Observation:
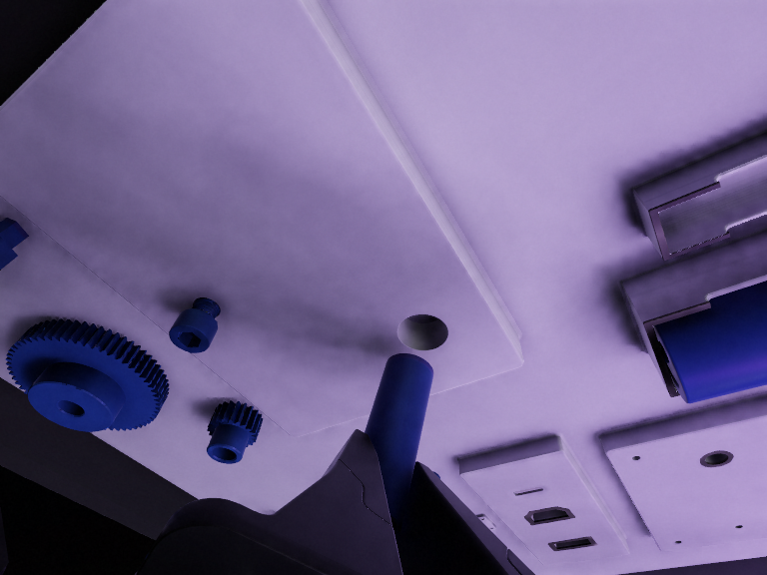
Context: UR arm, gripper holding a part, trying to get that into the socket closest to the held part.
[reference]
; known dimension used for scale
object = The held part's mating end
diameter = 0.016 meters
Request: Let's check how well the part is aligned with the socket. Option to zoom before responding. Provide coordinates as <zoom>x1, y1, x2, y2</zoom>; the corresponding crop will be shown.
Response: <zoom>300, 290, 580, 570</zoom>
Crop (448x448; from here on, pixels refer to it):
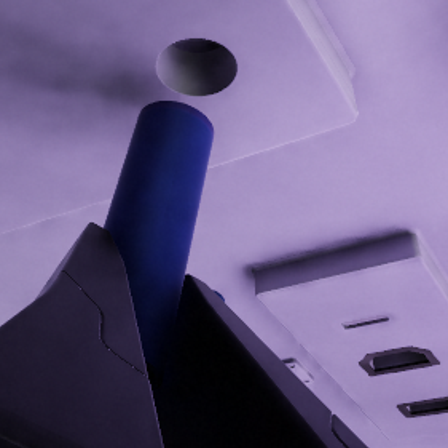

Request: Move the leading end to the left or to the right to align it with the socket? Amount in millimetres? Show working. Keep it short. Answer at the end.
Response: Leading end at (176, 125), socket at (196, 68)
Gap along the axis ≈ 10.2 mm
Pushed straight in, it lands at (177, 89)
Its miss has a component of 18.0 px to the left
Scale that way ≈ 4.71 px/mm
Offset = 18.0 / 4.71 = 3.8 mm
Answer: right, 3.8 mm

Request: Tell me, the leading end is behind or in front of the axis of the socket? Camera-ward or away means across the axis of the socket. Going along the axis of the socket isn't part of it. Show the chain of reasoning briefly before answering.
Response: Leading end at (176, 125), socket at (196, 68)
Gap along the axis ≈ 10.2 mm
Pushed straight in, it lands at (177, 89)
Its miss has a component of 21.0 px away from the viewer
Scale that way ≈ 3.32 px/mm
Offset = 21.0 / 3.32 = 6.3 mm
Answer: behind

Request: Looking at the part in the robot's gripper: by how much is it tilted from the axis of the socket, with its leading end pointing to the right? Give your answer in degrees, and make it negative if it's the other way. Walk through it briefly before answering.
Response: Leading end at (176, 125)
30 mm back along its center line: (141, 257)
If it were straight, that would be at (170, 258)
The difference has a component of 30.0 px to the left
At about 5.75 px/mm, that's 30.0 / 5.75 = 5.2 mm
Its back end leans asin(5.2 / 30) = 10° that way, so its leading end points to the right
Answer: 10

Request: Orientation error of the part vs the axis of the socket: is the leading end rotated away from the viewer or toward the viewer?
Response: toward

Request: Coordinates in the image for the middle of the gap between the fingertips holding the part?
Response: (141, 269)

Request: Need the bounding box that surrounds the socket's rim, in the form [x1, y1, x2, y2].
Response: [156, 38, 236, 96]

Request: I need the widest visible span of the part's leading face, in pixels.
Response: 78 px

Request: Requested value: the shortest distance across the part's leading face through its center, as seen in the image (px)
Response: 49 px

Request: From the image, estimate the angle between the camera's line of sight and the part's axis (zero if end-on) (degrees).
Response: 52 degrees

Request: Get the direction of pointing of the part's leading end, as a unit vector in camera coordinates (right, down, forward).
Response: [0.25, -0.64, 0.73]

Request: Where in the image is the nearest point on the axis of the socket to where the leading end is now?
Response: (195, 105)
